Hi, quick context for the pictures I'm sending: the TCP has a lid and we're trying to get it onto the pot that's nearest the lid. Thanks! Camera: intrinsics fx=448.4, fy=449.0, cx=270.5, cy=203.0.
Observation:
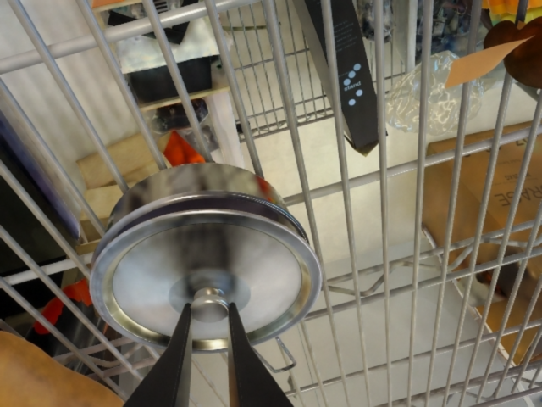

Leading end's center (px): (209, 287)
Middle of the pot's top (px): (206, 276)
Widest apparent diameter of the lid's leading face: 197 px
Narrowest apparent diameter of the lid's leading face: 121 px
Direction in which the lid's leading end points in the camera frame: [-0.11, -0.67, 0.74]
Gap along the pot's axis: 7.0 mm
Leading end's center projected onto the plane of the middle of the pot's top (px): (208, 275)
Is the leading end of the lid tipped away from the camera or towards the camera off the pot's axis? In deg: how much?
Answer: 1° away
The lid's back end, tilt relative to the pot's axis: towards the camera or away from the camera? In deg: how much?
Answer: 1° towards
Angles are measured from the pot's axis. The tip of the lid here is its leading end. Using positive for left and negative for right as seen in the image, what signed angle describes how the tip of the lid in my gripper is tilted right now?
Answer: -5°
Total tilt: 5°
